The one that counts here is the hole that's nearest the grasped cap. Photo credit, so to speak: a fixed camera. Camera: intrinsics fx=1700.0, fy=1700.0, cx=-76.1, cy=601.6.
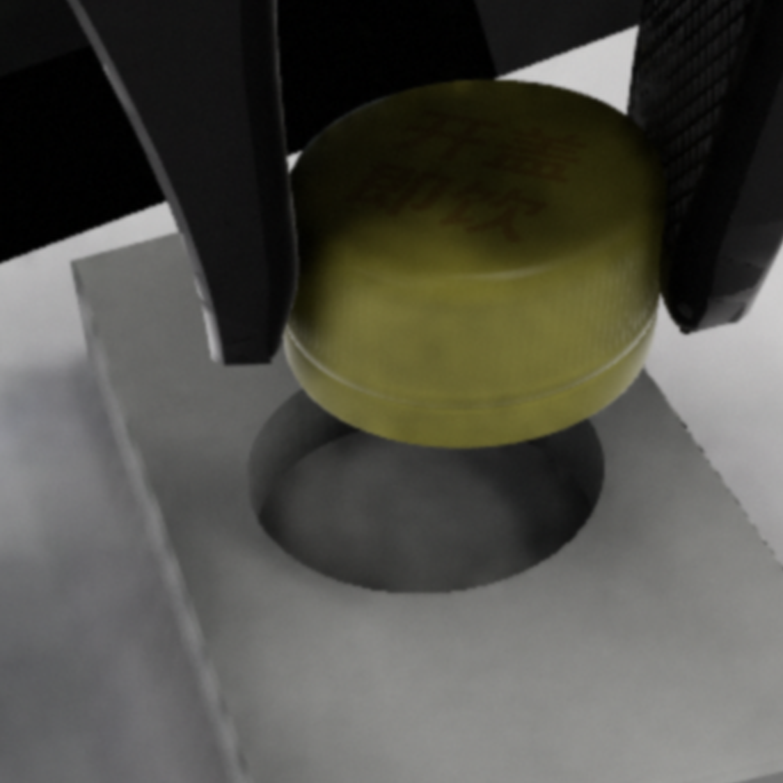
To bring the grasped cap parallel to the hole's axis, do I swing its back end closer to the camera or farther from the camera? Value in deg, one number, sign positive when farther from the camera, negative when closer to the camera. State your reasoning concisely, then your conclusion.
Leading end at [463, 330]
10 mm back along its center line: [466, 236]
If it were straight, that would be at [465, 238]
The difference has a component of 1.5 px farther from the camera
At about 7.32 px/mm, that's 1.5 / 7.32 = 0.2 mm
Its back end leans asin(0.2 / 10) = 1° that way, so its leading end points closer to the camera
Answer: -1

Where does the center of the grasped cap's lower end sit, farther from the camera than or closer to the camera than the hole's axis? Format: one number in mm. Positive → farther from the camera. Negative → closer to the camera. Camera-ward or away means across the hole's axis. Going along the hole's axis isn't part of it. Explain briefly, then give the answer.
Leading end at [463, 330], hole at [420, 465]
Gap along the axis ≈ 21.1 mm
Pushed straight in, it lands at [461, 497]
Its miss has a component of 33.0 px closer to the camera
Scale that way ≈ 7.17 px/mm
Offset = 33.0 / 7.17 = 4.6 mm
Answer: -4.6

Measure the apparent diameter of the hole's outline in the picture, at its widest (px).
357 px

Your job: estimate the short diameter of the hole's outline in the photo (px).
241 px

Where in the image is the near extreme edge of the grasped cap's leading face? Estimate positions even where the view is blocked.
[465, 450]

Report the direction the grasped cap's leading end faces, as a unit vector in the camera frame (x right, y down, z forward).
[0.20, 0.67, 0.71]
